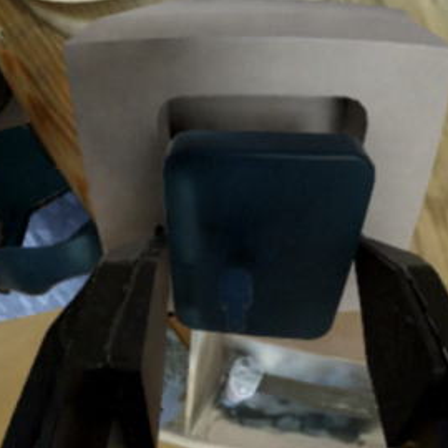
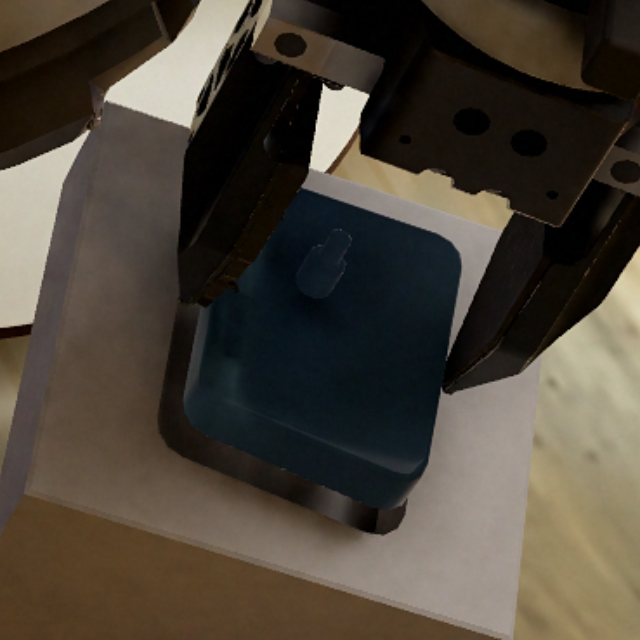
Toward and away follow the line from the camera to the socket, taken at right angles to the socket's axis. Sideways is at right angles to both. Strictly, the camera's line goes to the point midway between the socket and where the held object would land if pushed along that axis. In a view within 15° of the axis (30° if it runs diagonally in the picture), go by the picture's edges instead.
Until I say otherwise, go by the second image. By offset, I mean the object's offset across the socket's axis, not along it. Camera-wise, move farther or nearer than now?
Farther
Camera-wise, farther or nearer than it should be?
Nearer
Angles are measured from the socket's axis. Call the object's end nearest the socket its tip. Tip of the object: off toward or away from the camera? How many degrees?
Toward, 2.6°
